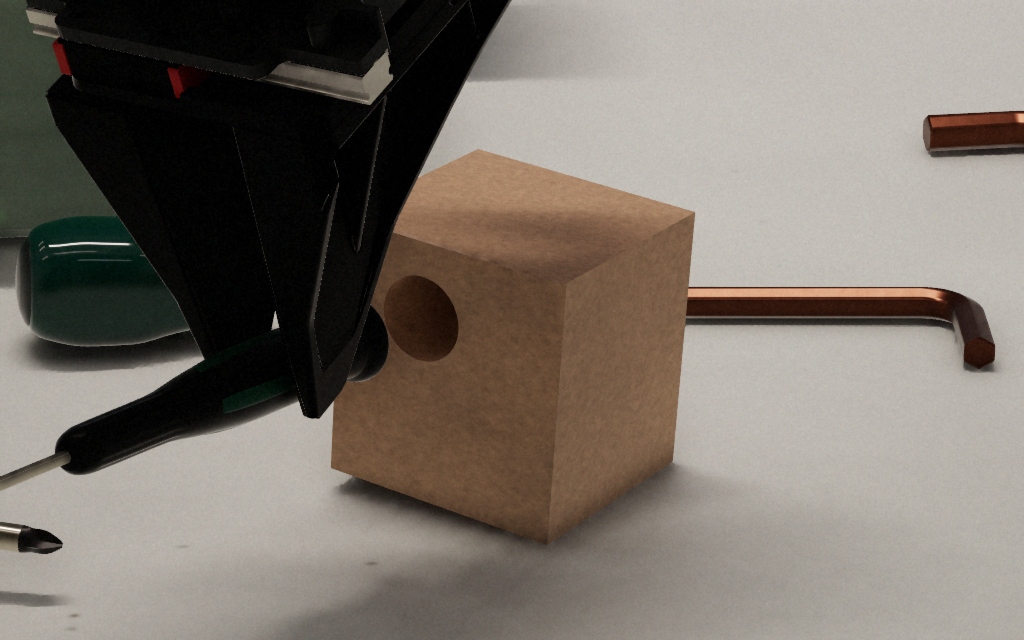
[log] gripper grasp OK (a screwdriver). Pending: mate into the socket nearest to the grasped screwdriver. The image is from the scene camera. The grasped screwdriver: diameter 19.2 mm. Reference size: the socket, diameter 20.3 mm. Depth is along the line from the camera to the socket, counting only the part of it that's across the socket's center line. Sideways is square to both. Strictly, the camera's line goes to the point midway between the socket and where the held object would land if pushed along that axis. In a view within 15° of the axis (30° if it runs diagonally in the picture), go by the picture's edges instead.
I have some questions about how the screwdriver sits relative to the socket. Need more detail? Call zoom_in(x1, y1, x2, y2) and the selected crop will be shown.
zoom_in(100, 150, 550, 600)
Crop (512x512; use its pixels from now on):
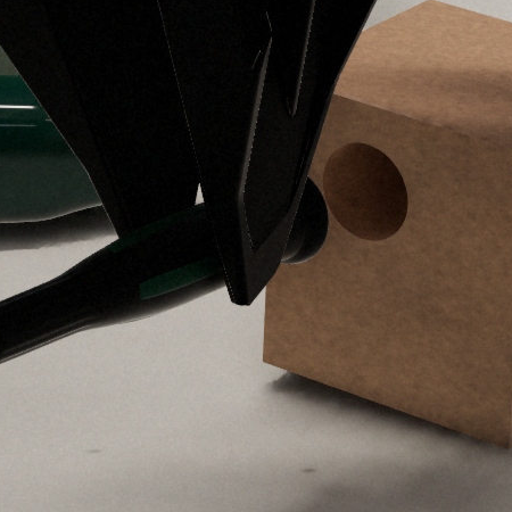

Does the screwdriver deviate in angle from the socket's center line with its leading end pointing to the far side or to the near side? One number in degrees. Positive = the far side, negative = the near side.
3

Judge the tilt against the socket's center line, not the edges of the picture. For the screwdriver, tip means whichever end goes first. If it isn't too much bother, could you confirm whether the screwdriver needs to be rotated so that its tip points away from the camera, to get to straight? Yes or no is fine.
No

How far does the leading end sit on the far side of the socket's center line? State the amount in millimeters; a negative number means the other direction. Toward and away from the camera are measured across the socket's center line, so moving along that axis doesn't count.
-4.6

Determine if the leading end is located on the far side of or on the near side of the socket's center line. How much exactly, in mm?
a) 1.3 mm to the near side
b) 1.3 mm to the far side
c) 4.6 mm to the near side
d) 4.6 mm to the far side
c

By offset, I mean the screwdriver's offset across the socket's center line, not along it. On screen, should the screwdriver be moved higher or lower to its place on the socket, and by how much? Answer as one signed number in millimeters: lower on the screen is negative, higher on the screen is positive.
-3.2 mm

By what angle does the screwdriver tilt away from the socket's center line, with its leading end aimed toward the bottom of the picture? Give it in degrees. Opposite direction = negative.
3

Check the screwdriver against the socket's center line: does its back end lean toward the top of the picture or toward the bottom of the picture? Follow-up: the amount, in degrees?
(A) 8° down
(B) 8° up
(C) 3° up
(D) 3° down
C
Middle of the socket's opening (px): [365, 191]
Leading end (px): [292, 212]
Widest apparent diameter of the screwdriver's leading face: 99 px
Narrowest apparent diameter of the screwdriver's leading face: 78 px
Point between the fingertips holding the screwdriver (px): [230, 247]
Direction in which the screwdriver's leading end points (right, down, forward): [0.53, -0.23, 0.81]
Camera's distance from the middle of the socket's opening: 73.5 cm
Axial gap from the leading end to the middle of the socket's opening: 27.3 mm
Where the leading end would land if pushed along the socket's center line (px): [373, 169]
